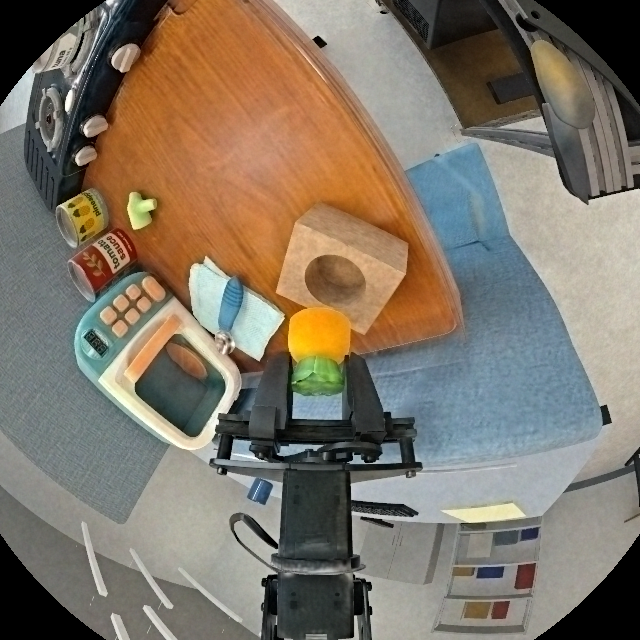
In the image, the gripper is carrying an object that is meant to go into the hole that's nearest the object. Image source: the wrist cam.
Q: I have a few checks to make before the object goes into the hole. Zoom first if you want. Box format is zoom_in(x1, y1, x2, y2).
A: zoom_in(220, 180, 450, 410)
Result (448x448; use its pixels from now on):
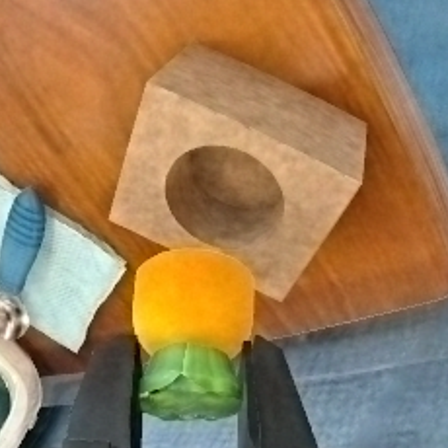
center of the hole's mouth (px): (223, 200)
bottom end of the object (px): (195, 277)
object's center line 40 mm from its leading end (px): (188, 401)
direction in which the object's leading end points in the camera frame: [0.05, -0.87, 0.50]
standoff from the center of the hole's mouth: 26 mm
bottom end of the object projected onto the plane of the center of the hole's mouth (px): (217, 229)
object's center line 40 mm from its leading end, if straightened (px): (148, 376)
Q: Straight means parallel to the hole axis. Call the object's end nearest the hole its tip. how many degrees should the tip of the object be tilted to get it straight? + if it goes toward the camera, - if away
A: -13°
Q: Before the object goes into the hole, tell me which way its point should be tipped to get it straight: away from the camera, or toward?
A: Away
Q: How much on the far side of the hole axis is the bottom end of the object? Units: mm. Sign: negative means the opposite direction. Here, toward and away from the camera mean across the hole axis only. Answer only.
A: 12
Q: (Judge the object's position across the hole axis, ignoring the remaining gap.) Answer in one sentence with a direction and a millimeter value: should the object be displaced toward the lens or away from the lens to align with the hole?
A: It should be displaced 12 mm toward the lens.
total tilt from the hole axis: 23°
